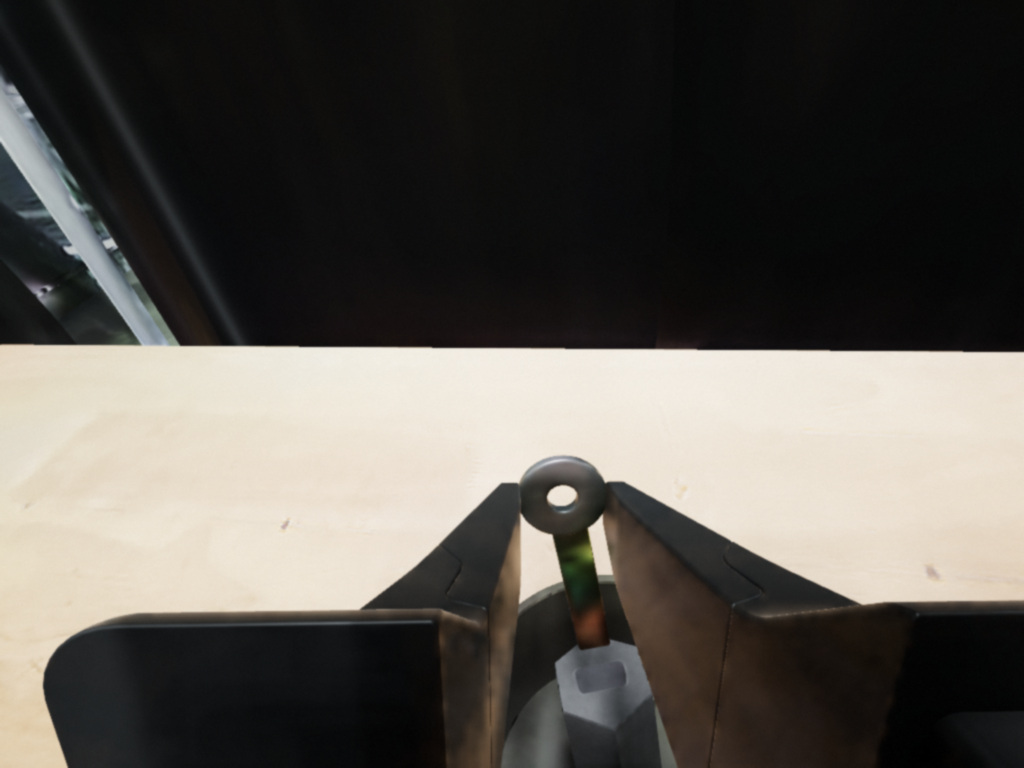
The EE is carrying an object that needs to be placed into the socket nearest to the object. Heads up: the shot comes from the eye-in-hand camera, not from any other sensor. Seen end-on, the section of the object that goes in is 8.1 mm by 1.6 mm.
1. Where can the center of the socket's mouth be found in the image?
[601, 677]
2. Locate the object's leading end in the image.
[594, 646]
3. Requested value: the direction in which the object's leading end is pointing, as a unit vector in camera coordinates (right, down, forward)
[0.22, 0.91, 0.36]
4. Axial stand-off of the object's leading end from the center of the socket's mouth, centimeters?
1.8 cm
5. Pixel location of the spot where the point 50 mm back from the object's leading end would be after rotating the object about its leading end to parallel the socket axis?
[565, 485]
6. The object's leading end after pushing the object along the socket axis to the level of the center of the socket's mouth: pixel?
[603, 693]
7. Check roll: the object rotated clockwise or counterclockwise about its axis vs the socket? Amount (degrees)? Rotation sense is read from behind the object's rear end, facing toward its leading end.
clockwise, 2.7°
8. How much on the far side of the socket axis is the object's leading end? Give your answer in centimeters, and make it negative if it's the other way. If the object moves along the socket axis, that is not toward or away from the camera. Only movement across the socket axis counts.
-0.5
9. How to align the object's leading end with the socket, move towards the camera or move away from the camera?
away
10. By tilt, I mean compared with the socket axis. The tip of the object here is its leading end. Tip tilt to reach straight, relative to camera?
2.5° away from the camera.
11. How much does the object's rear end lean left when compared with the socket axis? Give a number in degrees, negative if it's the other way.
+1.4
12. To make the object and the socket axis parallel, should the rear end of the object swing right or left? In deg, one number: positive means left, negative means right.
-1.4
